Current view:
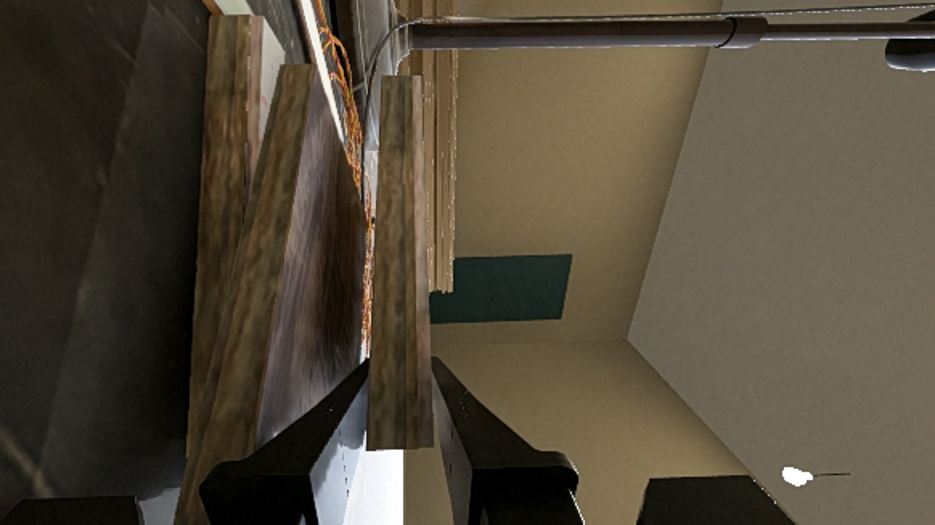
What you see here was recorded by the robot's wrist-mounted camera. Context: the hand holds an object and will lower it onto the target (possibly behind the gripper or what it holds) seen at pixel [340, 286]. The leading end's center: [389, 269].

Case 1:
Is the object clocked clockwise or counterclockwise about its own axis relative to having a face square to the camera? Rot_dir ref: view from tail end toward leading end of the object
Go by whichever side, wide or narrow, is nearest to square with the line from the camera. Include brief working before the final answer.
Across its leading end, its midline runs from [386, 422] to [391, 162]
Square to the camera, that would run from [390, 408] to [388, 142]
So it's rolled about 19° clockwise
Final answer: clockwise
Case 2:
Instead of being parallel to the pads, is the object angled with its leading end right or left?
left
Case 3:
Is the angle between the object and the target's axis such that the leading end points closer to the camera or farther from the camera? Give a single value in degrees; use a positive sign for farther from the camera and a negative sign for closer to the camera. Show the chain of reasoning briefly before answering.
If it were straight, the object would be seen about 85° from end-on
It's seen about 85° from end-on
Its tail end leans 85 - 85 = 0°
Final answer: 0
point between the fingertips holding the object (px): [406, 362]
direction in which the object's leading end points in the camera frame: [-1.00, 0.01, -0.03]
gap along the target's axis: 32.2 mm
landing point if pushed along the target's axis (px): [348, 270]
